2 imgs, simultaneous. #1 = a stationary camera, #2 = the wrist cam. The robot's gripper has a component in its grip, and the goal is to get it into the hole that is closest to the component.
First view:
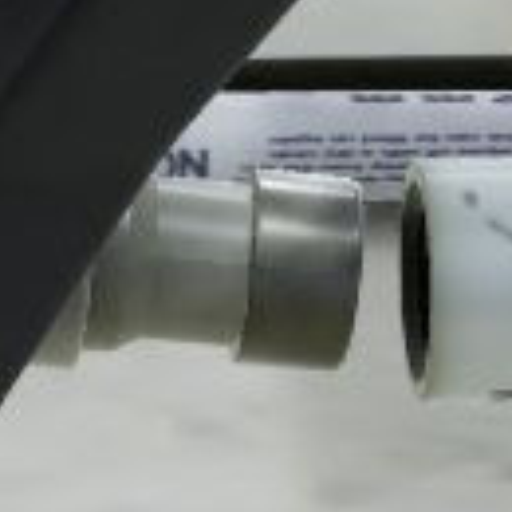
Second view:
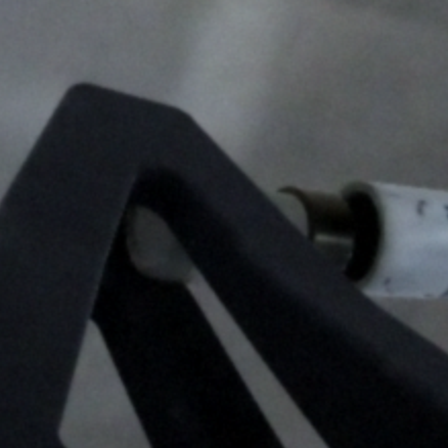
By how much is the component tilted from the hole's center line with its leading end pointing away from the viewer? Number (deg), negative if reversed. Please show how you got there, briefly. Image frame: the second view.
Leading end at (325, 236)
20 mm back along its center line: (185, 223)
If it were straight, that would be at (177, 219)
The difference has a component of 8.2 px toward the viewer
At about 3.5 px/mm, that's 8.2 / 3.5 = 2.3 mm
Its tail end leans asin(2.3 / 20) = 7° that way, so its leading end points away from the viewer
Answer: 7
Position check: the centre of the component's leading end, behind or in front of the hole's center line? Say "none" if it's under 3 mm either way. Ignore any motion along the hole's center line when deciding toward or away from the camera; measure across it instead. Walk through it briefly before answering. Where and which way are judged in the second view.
The second view: leading end at (325, 236), hole at (351, 236)
The first view: leading end at (348, 277), hole at (414, 282)
Let g be the gap along the axis, d the offset away from the second view's camera, and s the offset downward in the second view
s ≈ 0.4 mm
In the second view it looks 3.2 mm out along the axis: 0.84 g + 0.54 d = 3.2
In the first view it looks -0.4 mm across the axis (down is positive): 1.0 d + 0.06 s = -0.4
Solving: g = 4.1 mm, d = -0.4 mm
Answer: none
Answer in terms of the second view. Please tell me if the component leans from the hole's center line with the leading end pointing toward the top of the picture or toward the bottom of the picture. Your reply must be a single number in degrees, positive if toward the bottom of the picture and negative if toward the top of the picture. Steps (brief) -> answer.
Leading end at (325, 236)
20 mm back along its center line: (185, 223)
If it were straight, that would be at (177, 219)
The difference has a component of 2.8 px toward the bottom of the picture
At about 8.71 px/mm, that's 2.8 / 8.71 = 0.3 mm
Its tail end leans asin(0.3 / 20) = 1° that way, so its leading end points toward the top of the picture
Answer: -1
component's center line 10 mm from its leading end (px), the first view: (178, 260)
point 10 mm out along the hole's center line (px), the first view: (246, 285)
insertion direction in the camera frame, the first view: [0.98, -0.03, 0.21]
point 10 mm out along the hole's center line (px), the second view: (282, 229)
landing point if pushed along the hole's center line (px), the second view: (353, 239)
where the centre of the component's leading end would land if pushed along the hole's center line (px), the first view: (415, 275)
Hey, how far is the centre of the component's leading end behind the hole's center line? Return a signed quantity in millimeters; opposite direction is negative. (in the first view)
-0.4
